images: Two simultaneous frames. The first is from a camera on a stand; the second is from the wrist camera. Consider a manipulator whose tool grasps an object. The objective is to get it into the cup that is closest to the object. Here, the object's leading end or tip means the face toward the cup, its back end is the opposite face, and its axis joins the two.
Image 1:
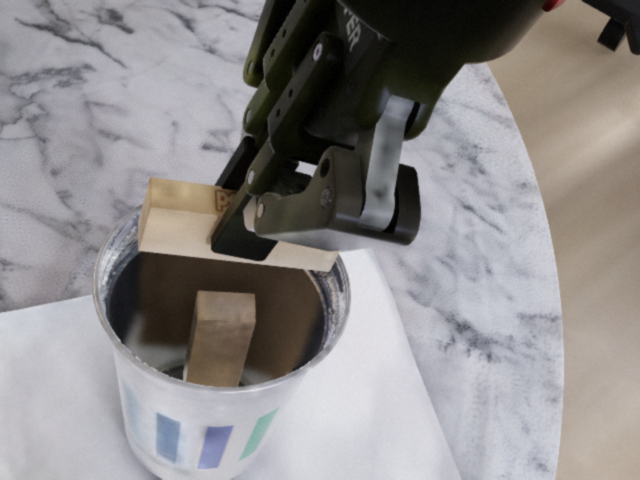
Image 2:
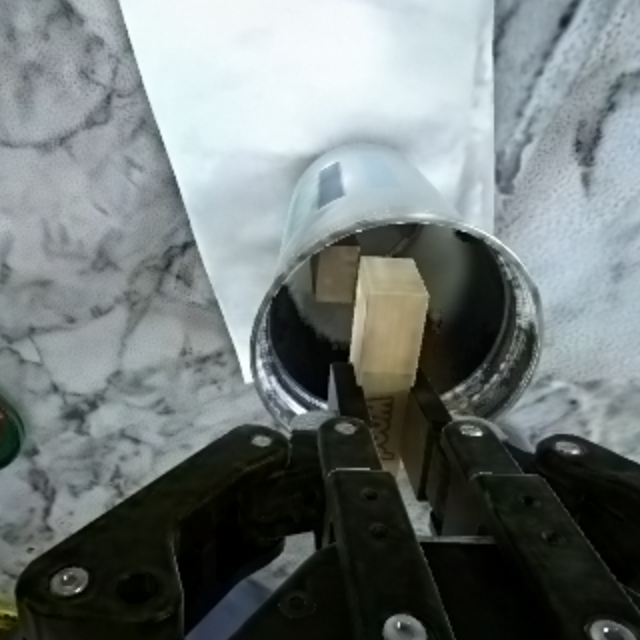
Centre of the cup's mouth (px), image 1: (225, 282)
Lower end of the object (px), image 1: (235, 247)
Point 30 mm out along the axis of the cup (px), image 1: (235, 235)
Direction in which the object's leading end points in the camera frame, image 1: [-0.31, 0.62, 0.73]
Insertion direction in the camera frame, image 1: [-0.20, 0.60, 0.78]
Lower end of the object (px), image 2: (372, 370)
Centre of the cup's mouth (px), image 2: (395, 357)
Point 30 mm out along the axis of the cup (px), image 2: (410, 421)
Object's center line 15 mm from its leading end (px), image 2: (377, 398)
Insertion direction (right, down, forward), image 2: [0.02, -0.57, 0.82]
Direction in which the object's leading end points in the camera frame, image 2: [0.04, -0.47, 0.88]
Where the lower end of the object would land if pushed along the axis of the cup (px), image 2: (368, 349)
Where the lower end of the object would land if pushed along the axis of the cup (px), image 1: (231, 263)

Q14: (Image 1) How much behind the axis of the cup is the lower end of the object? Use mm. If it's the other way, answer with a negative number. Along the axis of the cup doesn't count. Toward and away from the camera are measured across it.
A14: +9.5

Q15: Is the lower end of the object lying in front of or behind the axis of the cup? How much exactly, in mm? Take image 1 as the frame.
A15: 9.5 mm behind

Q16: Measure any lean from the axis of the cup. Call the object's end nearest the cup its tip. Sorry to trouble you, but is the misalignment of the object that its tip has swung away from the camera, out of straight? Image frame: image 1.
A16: No
